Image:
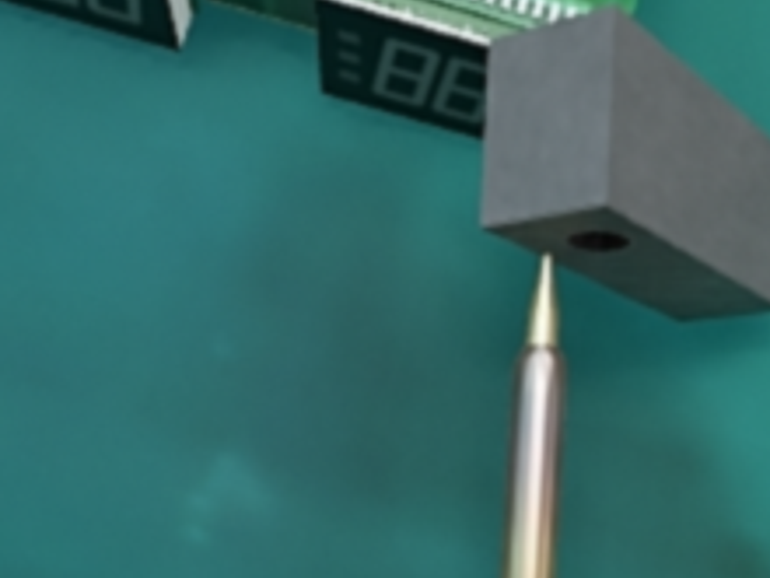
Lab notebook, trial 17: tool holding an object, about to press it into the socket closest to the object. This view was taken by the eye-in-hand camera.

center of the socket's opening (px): x=598, y=241
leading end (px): x=547, y=253
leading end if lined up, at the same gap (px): x=597, y=254
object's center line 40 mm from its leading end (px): x=530, y=531
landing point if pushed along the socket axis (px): x=547, y=240
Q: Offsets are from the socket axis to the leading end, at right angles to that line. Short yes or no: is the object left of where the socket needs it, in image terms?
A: Yes
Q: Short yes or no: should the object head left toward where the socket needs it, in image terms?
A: No
